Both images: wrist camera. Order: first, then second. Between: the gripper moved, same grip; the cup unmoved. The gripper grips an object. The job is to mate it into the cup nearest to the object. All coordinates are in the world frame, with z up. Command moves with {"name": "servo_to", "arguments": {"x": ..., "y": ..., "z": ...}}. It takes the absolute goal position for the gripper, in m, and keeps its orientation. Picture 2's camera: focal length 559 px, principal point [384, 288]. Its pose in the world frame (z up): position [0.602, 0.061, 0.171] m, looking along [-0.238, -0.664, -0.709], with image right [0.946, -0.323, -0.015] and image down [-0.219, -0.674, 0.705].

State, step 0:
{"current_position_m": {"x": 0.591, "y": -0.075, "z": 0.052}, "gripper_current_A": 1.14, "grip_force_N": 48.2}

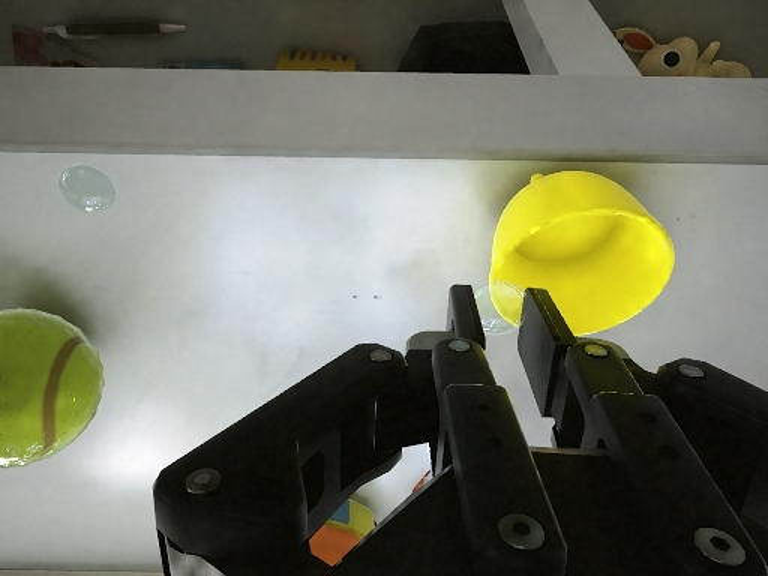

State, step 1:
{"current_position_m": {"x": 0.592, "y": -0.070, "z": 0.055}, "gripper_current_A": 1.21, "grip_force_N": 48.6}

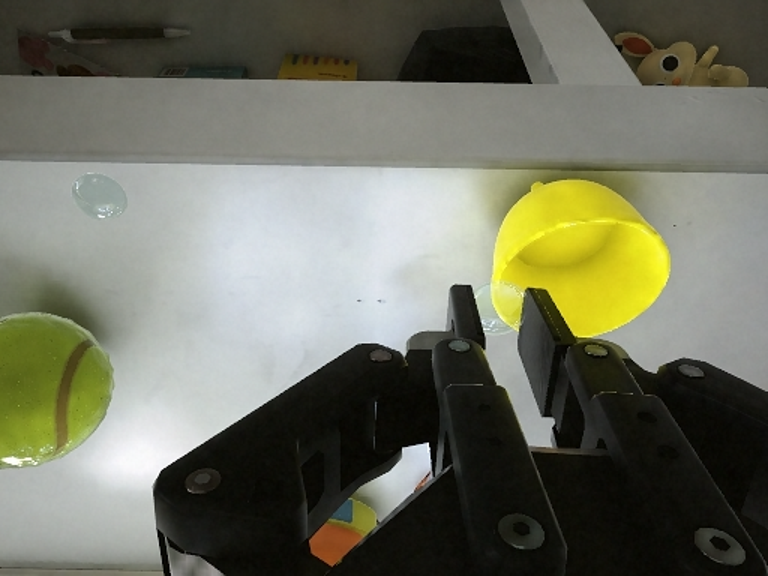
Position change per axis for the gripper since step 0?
{"x": 0.001, "y": 0.005, "z": 0.003}
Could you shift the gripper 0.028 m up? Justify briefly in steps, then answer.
Now at {"x": 0.592, "y": -0.070, "z": 0.055}
Move by {"x": 0.000, "y": 0.000, "z": 0.028}
x: 0.592 + 0.000 = 0.592
y: -0.070 + 0.000 = -0.070
z: 0.055 + 0.028 = 0.083
So: {"name": "servo_to", "arguments": {"x": 0.592, "y": -0.070, "z": 0.083}}
